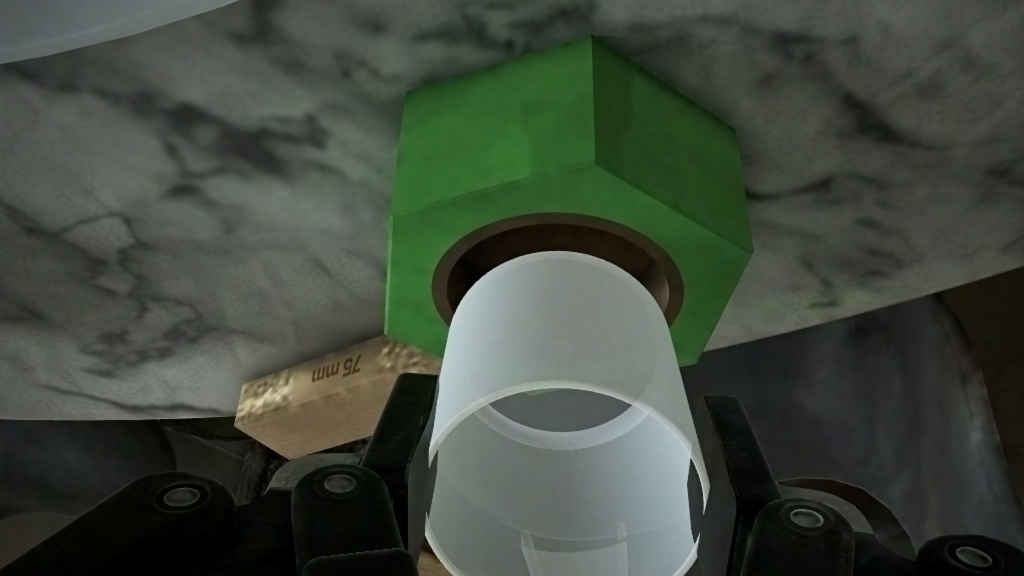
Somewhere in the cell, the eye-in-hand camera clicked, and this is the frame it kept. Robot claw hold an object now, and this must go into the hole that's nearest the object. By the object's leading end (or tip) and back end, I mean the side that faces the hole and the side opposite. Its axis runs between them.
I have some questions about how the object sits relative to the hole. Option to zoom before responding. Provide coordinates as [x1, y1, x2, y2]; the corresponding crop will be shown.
[360, 16, 920, 576]
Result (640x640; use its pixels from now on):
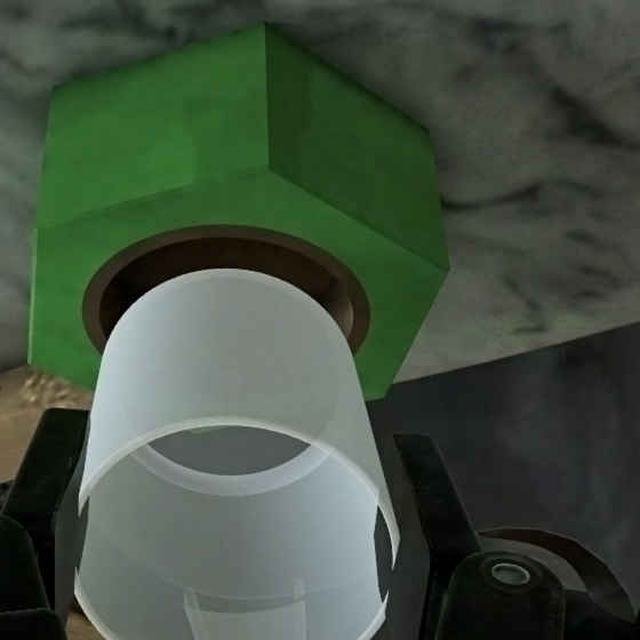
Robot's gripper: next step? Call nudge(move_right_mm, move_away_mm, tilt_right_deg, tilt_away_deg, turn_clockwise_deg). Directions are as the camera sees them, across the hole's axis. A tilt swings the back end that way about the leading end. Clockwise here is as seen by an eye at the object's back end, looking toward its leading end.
nudge(-0.4, 0.0, 0, 26, 0)
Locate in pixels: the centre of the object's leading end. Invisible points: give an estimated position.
(227, 380)
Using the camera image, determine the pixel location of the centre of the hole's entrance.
(225, 321)
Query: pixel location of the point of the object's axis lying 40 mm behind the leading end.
(228, 524)
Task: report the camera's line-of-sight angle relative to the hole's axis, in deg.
53.6°
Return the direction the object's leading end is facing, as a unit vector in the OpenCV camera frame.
[0.04, -0.46, 0.89]
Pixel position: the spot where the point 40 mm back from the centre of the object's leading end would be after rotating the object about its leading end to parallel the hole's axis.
(227, 598)
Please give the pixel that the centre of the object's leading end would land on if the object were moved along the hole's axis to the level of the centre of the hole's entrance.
(227, 321)
